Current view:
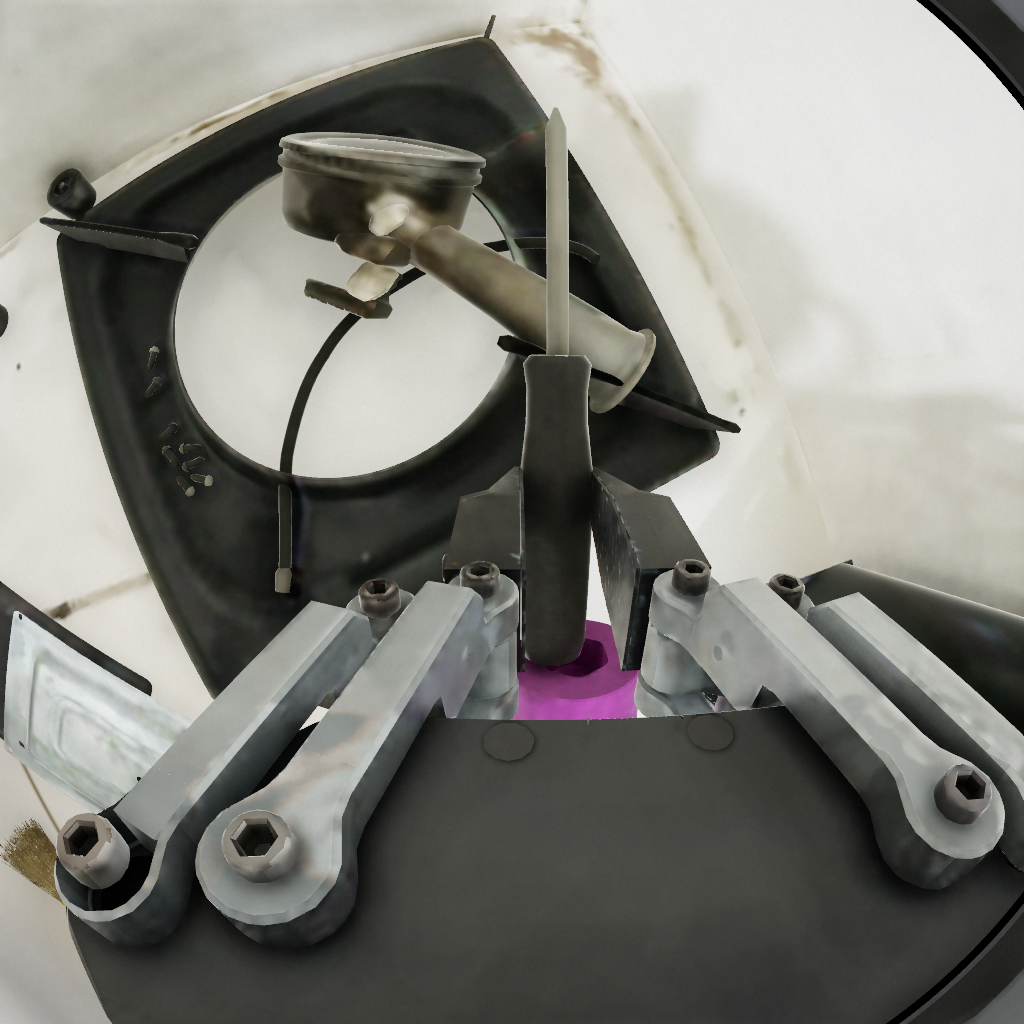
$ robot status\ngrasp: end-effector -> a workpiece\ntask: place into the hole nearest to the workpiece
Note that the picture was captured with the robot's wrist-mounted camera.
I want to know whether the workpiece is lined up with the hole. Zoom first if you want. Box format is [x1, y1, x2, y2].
[420, 410, 740, 730]
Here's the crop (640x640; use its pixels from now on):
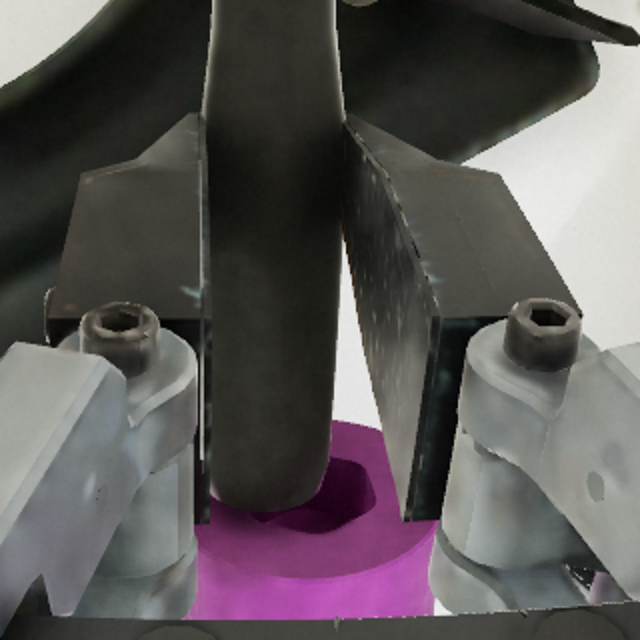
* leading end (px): (261, 487)
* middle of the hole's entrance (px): (309, 491)
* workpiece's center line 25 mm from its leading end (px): (267, 326)
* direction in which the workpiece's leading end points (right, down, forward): [0.00, 0.95, 0.31]
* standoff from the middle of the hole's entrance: 1.2 mm
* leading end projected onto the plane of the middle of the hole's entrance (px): (262, 494)
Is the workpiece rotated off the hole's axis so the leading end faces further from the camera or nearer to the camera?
nearer
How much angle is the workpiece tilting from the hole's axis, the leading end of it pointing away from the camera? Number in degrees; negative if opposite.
-4
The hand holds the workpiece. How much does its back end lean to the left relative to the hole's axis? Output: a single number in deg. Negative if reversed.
-3
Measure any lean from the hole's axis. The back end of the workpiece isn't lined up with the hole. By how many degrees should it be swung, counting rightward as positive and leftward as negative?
-3°
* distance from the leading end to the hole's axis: 6.7 mm
